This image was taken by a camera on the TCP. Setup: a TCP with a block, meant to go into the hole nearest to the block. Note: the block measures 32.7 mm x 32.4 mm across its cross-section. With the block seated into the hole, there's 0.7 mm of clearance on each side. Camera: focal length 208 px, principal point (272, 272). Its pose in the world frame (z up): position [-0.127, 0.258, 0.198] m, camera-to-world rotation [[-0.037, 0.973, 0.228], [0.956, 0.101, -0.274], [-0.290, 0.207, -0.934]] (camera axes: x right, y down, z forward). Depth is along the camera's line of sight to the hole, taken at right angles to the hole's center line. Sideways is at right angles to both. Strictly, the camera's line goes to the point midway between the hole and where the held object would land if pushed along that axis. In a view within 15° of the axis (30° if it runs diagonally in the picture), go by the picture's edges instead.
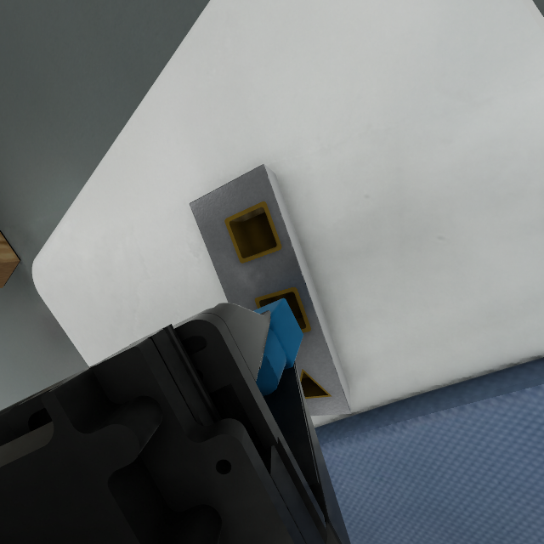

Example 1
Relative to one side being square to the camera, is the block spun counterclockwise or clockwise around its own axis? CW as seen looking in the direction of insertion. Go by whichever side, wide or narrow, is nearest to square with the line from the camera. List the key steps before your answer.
Across its leading end, its midline runs from (266, 304) to (285, 342)
Square to the camera, that would run from (258, 311) to (294, 336)
So it's rolled about 32° clockwise
Final answer: Clockwise
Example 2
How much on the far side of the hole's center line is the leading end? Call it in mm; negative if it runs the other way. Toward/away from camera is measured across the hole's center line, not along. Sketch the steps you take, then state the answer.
Leading end at (276, 323), hole at (282, 314)
Gap along the axis ≈ 23.5 mm
Pushed straight in, it lands at (283, 312)
Its miss has a component of 2.5 px closer to the camera
Scale that way ≈ 1.03 px/mm
Offset = 2.5 / 1.03 = 2.4 mm
Final answer: -2.4
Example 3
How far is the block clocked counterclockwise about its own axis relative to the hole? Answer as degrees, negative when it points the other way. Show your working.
Across its leading end, its midline runs from (266, 304) to (285, 342)
Matched to the hole, that would run from (268, 304) to (283, 343)
So it's rolled about 7° counterclockwise
Final answer: 7
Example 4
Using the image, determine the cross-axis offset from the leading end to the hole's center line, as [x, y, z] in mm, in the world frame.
[2.2, -1.0, 0.0]
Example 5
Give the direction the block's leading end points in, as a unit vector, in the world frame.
[0.02, 0.00, -1.00]
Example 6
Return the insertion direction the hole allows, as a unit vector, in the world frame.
[0.00, 0.00, -1.00]
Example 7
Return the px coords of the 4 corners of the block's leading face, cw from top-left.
(249, 312), (284, 297), (304, 336), (267, 348)
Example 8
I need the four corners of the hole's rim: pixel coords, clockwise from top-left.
(258, 300), (293, 291), (306, 328), (271, 335)
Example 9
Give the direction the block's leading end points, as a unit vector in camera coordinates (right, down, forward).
[0.29, -0.19, 0.94]
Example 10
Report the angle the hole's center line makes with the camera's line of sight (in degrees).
27°
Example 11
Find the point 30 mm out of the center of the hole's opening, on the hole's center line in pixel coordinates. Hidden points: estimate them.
(272, 330)
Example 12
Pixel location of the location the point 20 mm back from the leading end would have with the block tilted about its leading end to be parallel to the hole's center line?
(268, 336)
